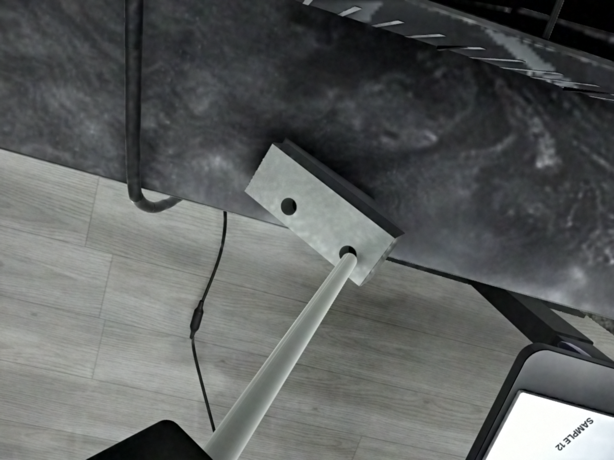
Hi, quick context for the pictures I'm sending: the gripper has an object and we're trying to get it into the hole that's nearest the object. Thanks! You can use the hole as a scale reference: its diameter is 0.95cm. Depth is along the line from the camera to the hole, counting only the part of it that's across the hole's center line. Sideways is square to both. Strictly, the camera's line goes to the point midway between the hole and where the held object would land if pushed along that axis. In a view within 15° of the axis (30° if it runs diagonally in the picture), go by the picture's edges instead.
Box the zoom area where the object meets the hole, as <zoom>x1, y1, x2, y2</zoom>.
<zoom>300, 210, 400, 310</zoom>
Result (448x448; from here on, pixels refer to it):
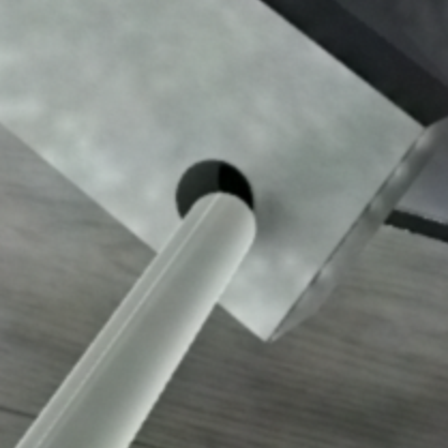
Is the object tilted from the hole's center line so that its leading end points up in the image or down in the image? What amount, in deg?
Up, 10°
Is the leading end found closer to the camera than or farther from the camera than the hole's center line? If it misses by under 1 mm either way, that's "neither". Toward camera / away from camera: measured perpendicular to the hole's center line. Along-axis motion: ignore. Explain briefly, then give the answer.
Leading end at (221, 225), hole at (214, 200)
Gap along the axis ≈ 4.7 mm
Pushed straight in, it lands at (236, 218)
Its miss has a component of 11.7 px closer to the camera
Scale that way ≈ 8.05 px/mm
Offset = 11.7 / 8.05 = 1.5 mm
Final answer: Closer
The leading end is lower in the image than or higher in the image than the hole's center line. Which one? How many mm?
Lower, 3.0 mm
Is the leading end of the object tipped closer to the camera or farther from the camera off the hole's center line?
Farther
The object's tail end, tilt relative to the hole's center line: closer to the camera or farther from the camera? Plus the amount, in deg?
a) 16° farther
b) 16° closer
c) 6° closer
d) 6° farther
c
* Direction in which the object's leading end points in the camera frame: [0.27, -0.23, 0.94]
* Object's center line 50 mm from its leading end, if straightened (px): (32, 319)
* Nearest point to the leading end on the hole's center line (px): (199, 207)
